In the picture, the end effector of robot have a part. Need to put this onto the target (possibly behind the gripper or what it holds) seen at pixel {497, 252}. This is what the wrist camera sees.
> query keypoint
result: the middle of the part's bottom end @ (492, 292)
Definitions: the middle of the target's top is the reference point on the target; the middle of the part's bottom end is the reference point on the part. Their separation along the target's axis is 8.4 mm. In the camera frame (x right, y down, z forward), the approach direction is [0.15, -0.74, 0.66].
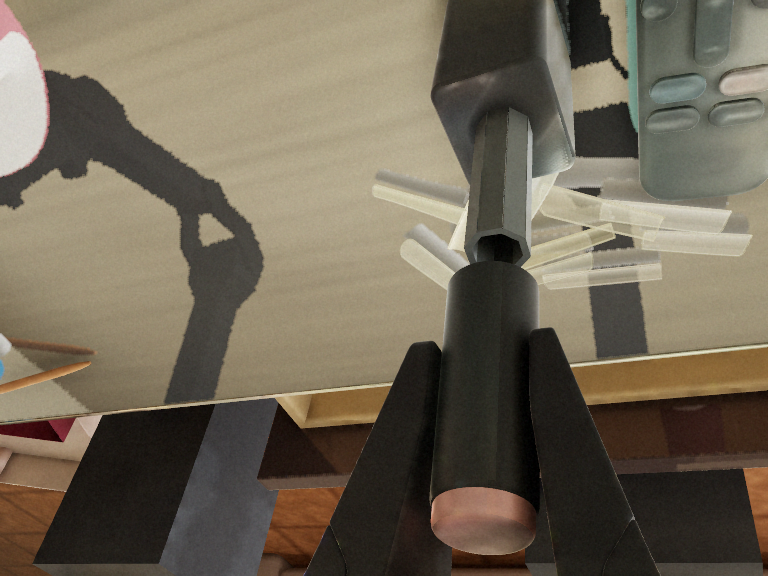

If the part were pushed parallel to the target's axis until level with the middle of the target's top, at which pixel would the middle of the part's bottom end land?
(494, 260)
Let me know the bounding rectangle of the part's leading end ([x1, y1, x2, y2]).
[447, 260, 538, 320]
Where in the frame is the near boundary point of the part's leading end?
(494, 260)
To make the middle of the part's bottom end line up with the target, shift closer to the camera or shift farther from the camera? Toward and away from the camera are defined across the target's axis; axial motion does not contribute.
closer
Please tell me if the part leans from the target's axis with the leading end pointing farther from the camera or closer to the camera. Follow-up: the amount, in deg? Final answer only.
closer, 1 deg
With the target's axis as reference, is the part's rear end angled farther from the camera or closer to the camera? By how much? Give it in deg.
farther, 1 deg
